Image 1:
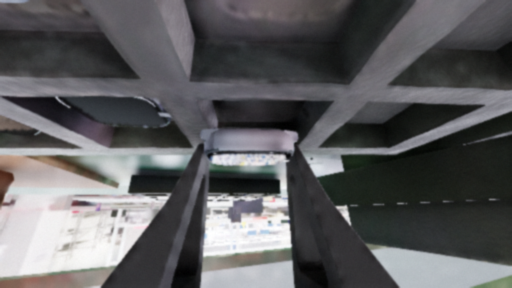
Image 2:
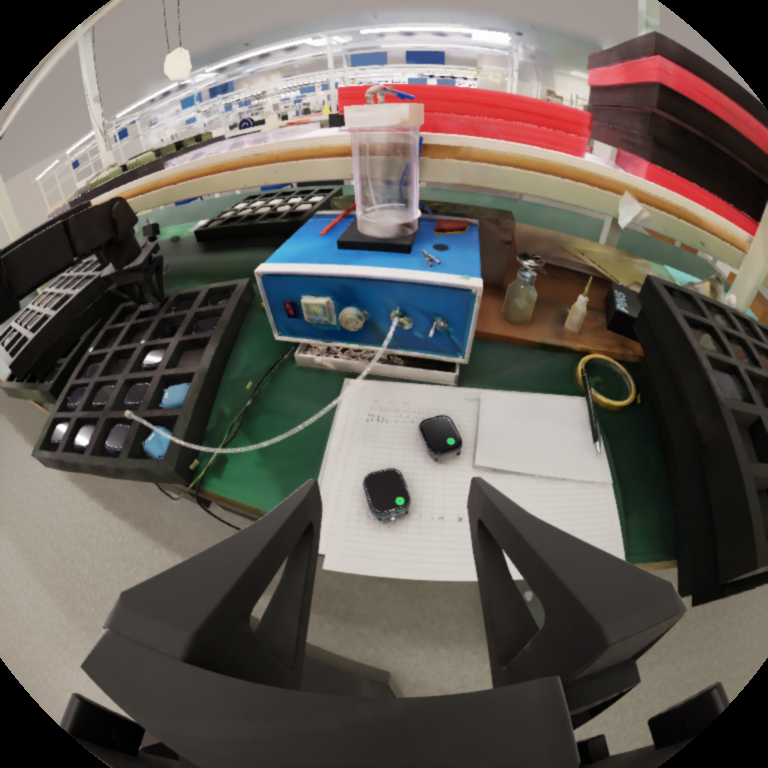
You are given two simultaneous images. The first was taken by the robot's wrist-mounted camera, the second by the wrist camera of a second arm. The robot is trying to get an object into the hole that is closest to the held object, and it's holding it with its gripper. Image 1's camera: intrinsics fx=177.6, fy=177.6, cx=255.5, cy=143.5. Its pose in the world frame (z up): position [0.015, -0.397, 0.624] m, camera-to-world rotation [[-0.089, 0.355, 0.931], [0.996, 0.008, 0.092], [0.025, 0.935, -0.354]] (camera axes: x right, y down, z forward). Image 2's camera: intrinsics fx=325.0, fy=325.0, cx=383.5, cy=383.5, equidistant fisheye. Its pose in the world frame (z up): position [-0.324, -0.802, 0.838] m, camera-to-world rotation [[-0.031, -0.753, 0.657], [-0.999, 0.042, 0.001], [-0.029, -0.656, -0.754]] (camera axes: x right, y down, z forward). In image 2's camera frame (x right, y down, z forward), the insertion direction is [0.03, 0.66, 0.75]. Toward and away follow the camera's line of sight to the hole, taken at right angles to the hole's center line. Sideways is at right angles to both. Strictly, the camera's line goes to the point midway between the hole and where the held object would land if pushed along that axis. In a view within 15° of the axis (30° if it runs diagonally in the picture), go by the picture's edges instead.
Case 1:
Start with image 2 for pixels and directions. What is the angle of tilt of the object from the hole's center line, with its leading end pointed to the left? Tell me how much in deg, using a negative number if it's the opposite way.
3.1
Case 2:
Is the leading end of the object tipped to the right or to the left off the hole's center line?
Left
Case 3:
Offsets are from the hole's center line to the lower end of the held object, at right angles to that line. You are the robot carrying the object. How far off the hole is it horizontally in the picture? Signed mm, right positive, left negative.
+5.6 mm
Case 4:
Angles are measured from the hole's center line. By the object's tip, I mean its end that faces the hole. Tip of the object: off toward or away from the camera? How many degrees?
Toward, 3.8°
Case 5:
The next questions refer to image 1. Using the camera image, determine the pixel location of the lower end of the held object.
(248, 135)
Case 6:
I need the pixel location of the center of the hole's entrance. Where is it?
(260, 130)
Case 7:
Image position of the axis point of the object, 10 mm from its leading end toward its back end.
(248, 153)
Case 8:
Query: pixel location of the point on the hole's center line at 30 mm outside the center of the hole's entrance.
(262, 183)
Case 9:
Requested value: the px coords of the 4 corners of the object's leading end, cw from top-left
(210, 124), (290, 126), (274, 144), (215, 143)
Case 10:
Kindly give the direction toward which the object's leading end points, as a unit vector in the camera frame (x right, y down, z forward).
[-0.02, -0.96, 0.27]
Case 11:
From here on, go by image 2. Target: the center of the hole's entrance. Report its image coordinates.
(152, 307)
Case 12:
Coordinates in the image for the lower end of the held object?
(154, 305)
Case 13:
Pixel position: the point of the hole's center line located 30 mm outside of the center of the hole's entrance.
(145, 294)
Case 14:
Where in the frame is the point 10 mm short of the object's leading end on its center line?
(152, 301)
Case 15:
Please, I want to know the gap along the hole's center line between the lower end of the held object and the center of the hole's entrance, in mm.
3.1 mm
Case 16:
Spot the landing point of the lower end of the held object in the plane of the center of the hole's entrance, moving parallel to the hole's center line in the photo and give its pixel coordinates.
(155, 307)
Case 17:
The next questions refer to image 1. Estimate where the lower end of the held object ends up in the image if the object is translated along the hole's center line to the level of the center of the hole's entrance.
(248, 130)
